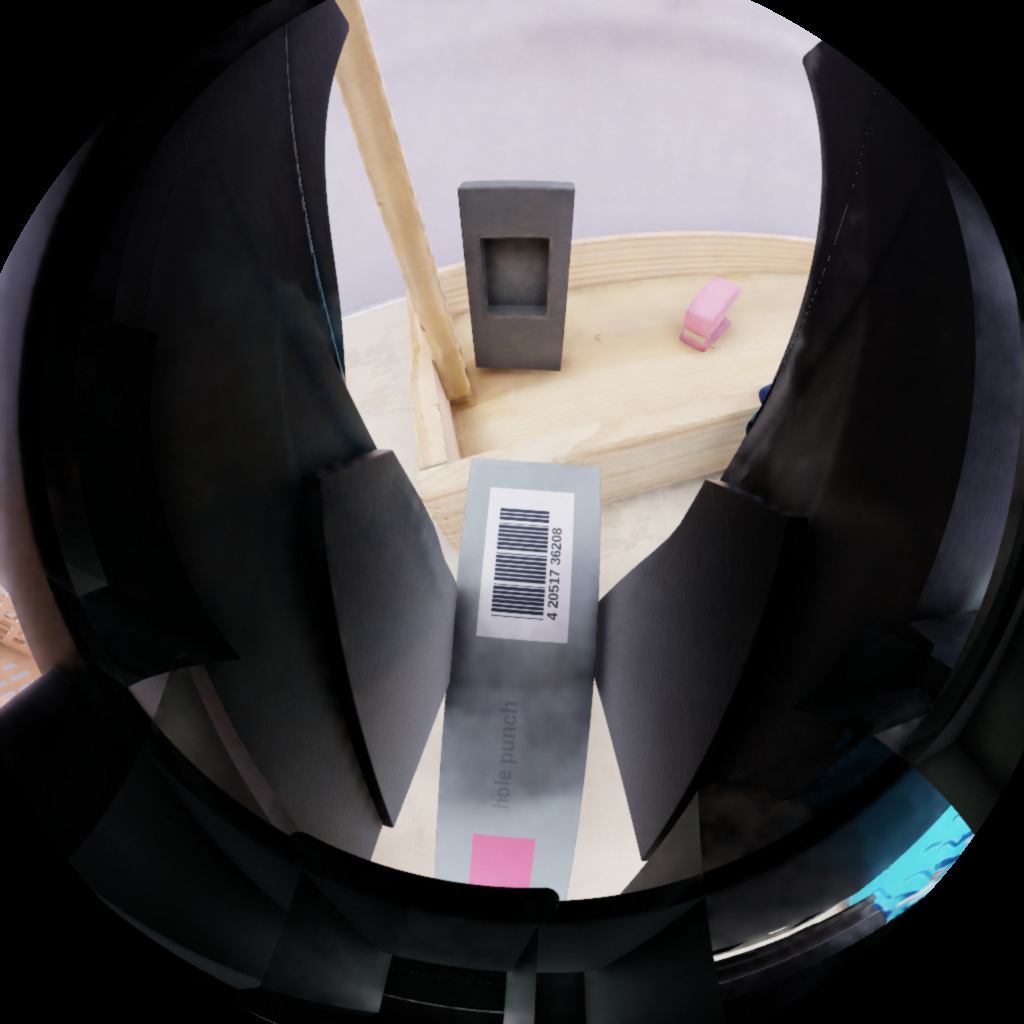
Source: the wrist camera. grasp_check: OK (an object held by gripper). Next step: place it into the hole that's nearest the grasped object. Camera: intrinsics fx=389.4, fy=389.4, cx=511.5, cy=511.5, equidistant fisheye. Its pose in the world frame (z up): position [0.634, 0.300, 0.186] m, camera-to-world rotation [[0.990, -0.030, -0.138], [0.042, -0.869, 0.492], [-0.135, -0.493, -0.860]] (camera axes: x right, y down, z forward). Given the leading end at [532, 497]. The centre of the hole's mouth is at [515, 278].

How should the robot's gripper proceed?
Swing the object's back end 9° towards the camera, pivoting on its leading end. Shift the object 17.7 mm left and 2.1 mm away from the camera. Then slide it straight in.
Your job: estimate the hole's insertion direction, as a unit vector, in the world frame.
[0.05, 1.00, 0.00]
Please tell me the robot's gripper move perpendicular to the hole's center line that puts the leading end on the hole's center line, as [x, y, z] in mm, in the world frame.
[-17.7, 0.8, 1.6]
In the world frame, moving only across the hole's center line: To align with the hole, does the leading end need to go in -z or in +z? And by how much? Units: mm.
1.6 mm +z
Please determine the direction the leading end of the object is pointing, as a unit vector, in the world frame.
[0.07, 0.98, 0.16]
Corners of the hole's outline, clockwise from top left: [479, 236], [549, 237], [546, 317], [485, 315]
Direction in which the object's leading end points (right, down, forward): [0.09, -0.94, 0.33]
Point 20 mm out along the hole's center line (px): [512, 294]
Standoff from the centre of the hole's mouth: 148.9 mm
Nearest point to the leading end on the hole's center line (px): [476, 494]
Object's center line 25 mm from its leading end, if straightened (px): [526, 570]
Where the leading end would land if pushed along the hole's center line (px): [545, 279]
